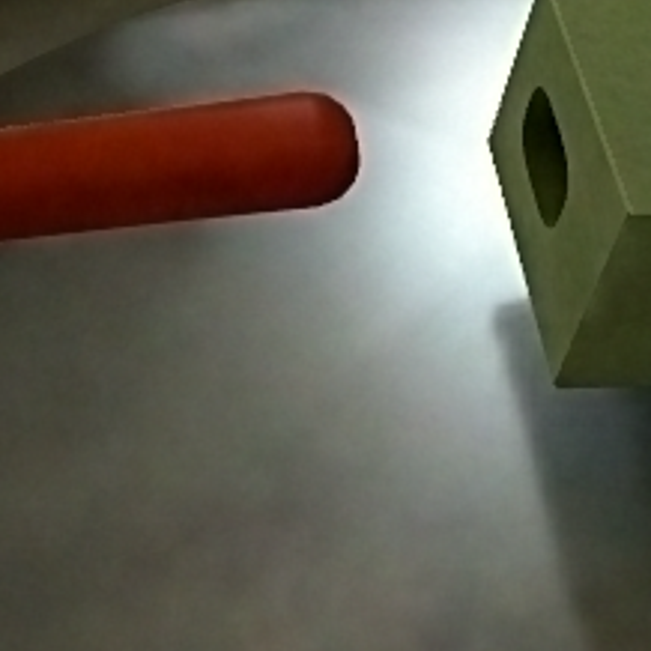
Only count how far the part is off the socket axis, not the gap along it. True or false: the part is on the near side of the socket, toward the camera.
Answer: True

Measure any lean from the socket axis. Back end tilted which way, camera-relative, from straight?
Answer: Away from the camera.

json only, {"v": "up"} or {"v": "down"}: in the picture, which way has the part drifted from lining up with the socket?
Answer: {"v": "up"}

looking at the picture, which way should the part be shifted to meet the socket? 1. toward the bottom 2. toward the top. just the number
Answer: 1

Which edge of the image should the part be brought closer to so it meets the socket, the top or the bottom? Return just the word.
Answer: bottom

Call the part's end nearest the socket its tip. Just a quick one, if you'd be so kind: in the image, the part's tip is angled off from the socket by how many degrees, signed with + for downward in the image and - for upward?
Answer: -8°

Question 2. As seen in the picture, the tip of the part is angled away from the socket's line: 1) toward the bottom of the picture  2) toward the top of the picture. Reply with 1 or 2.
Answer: 2
